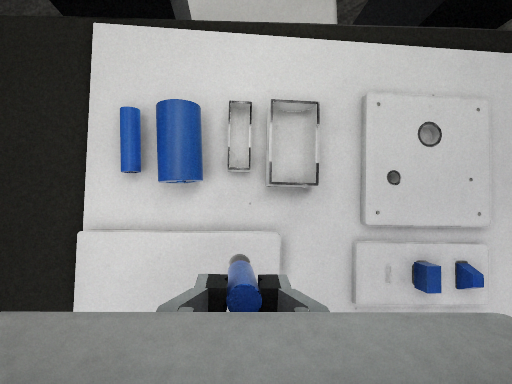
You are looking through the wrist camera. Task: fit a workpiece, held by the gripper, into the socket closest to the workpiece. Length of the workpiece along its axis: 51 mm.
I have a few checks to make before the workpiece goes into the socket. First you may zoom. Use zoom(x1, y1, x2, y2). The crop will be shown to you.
zoom(190, 210, 290, 310)
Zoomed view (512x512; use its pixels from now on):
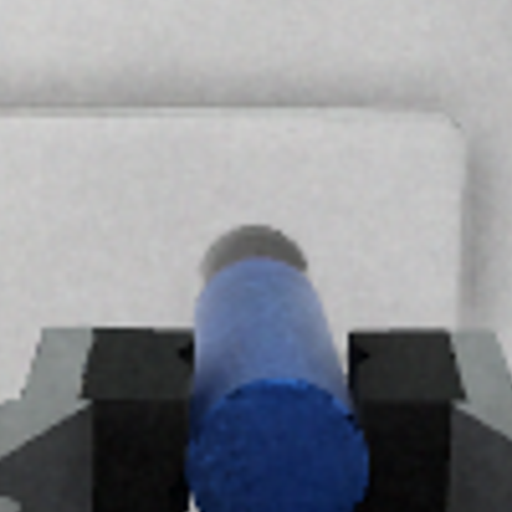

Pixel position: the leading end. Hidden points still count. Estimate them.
(258, 321)

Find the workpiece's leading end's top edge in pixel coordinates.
(258, 254)

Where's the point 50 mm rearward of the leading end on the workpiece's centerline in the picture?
(276, 467)

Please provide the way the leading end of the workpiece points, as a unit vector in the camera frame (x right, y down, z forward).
[-0.09, 0.03, 1.00]

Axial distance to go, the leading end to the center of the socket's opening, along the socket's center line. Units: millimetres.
Unclear from nearly end-on: probably 23 to 47 mm. A look from the side would settle it.

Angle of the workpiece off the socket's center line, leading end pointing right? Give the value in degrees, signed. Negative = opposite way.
0

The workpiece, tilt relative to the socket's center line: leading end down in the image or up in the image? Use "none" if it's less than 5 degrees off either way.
none

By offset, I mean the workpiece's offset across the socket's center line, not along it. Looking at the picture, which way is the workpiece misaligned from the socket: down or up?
Up

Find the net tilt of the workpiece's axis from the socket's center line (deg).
1 degree
